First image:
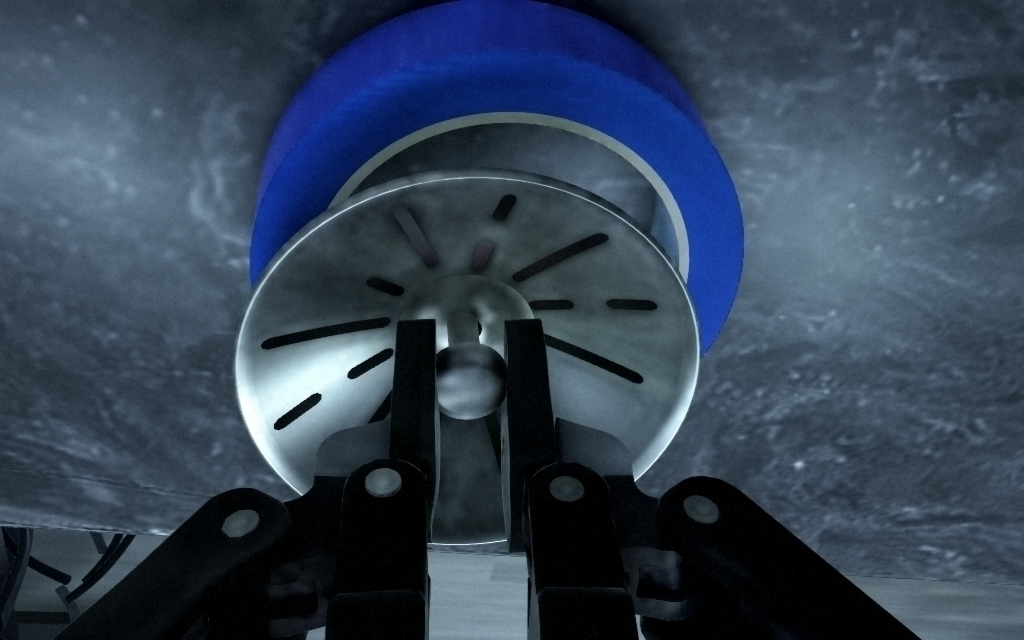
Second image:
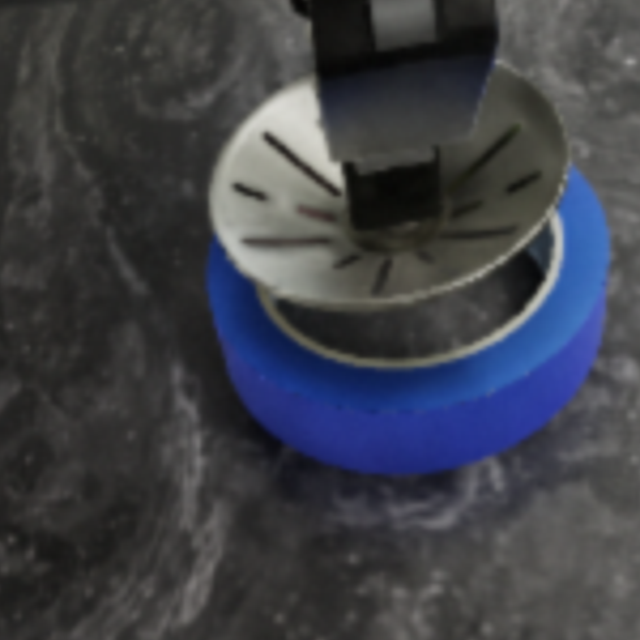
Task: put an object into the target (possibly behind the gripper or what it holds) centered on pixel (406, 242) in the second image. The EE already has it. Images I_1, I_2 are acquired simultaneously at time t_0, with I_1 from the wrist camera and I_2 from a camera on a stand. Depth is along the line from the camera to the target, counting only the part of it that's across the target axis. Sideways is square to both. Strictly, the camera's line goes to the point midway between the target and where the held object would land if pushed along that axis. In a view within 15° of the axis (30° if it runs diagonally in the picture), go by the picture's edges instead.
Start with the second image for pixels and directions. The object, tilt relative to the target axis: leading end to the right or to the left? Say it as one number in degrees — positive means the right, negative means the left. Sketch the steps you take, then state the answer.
Leading end at (396, 216)
10 mm back along its center line: (391, 186)
If it were straight, that would be at (394, 185)
The difference has a component of 2.8 px to the left
At about 4.23 px/mm, that's 2.8 / 4.23 = 0.7 mm
Its tail end leans asin(0.7 / 10) = 4° that way, so its leading end points to the right
Answer: 4
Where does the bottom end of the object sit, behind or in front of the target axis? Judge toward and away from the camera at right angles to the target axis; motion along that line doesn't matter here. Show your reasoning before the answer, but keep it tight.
The second image: leading end at (396, 216), target at (406, 242)
The first image: leading end at (467, 328), target at (501, 285)
Let g be the gap along the axis, d the offset away from the second image's camera, and s the offset to the right in the second image
s ≈ -1.8 mm
In the second image it looks 6.1 mm out along the axis: 0.71 g + 0.71 d = 6.1
In the first image it looks -7.9 mm across the axis (right is positive): 0.97 d - 0.22 s = -7.9
Solving: g = 17.1 mm, d = -8.6 mm
Answer: in front
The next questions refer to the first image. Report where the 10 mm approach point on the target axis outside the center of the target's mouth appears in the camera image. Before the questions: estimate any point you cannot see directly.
(505, 314)
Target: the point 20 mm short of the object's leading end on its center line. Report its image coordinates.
(473, 391)
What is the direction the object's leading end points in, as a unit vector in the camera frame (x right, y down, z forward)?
[-0.09, -0.56, 0.82]
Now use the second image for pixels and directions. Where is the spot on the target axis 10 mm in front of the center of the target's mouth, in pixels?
(403, 213)
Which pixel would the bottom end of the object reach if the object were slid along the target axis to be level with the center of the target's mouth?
(401, 267)
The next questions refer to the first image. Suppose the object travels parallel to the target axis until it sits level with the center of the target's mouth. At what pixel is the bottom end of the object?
(462, 276)
